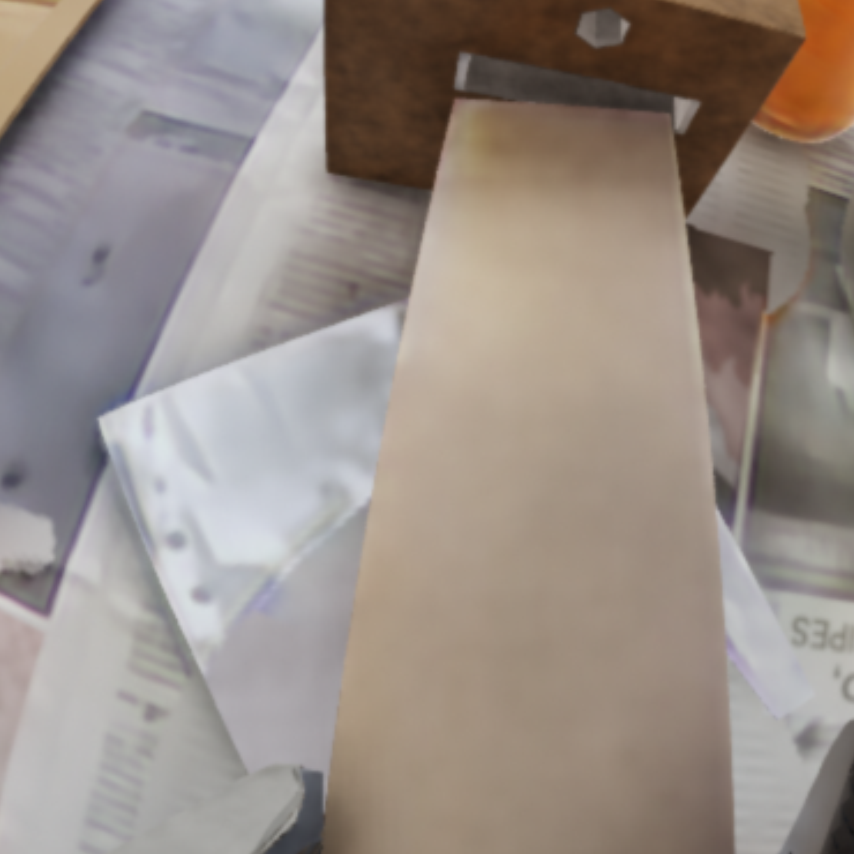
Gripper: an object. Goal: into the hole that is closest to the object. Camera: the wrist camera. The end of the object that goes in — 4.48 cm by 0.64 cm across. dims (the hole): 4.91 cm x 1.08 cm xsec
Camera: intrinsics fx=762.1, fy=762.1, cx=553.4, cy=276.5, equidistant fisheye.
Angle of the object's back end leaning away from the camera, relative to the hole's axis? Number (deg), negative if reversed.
-13
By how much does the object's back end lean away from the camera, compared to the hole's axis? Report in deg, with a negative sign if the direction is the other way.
-13
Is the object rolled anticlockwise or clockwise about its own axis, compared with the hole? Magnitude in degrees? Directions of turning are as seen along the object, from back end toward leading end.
9° anticlockwise
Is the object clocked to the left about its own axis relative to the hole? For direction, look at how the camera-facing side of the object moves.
Yes
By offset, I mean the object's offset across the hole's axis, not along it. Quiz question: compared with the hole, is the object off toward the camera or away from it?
Toward it
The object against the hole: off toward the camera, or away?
toward the camera
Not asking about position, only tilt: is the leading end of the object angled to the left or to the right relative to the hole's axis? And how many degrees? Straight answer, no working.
1° left
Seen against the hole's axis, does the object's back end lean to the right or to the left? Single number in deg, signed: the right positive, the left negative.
1
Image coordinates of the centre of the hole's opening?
[577, 93]
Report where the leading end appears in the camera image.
[563, 114]
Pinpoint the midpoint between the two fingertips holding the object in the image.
[549, 841]
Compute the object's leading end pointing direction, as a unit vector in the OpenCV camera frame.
[0.03, -0.73, 0.68]
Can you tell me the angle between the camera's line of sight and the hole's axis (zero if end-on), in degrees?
46
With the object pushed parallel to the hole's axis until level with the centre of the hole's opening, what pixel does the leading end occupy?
[564, 84]
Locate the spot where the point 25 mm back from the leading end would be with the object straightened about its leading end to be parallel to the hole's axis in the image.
[556, 213]
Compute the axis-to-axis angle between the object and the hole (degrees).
13
